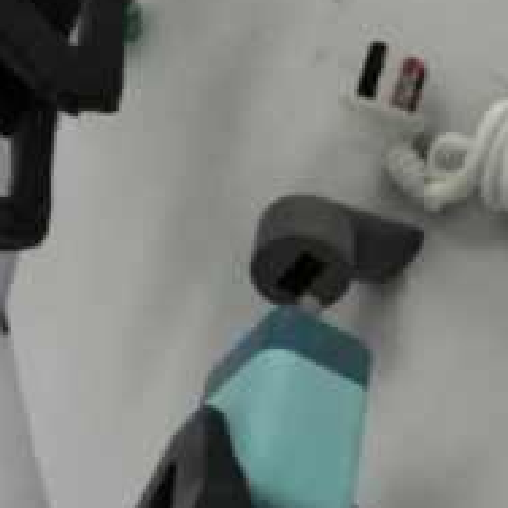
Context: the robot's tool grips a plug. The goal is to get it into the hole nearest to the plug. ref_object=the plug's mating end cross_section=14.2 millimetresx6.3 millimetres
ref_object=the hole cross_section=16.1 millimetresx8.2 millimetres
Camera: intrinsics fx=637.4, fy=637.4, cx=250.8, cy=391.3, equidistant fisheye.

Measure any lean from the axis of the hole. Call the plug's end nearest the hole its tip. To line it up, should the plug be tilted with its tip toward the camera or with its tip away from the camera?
Tilt it 6° with its tip away from the camera.

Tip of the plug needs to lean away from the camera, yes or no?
Yes

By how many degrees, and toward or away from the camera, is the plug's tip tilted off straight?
6 degrees, toward the camera.

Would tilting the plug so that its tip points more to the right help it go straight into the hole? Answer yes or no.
no

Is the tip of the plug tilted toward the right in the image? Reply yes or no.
yes

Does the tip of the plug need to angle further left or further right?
Further left

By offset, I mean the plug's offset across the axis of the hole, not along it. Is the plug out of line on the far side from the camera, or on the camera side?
On the camera side, 9.8 mm.

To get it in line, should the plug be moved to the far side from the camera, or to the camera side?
To the far side from the camera, 9.8 mm.

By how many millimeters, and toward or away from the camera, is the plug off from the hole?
9.8 mm toward the camera.
